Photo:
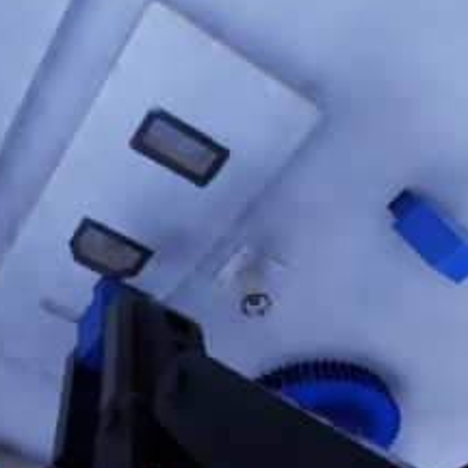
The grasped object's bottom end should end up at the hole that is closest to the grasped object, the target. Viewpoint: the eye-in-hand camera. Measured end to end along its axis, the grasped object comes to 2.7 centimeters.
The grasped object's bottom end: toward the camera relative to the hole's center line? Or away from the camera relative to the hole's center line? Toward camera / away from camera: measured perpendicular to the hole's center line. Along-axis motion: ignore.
Away
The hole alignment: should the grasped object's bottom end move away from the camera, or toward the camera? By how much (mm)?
Toward, 3.2 mm
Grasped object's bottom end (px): (122,295)
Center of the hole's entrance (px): (107,252)
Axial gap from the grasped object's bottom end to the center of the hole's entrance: 16.4 mm
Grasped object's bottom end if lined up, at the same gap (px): (106,285)
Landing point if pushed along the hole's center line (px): (122,261)
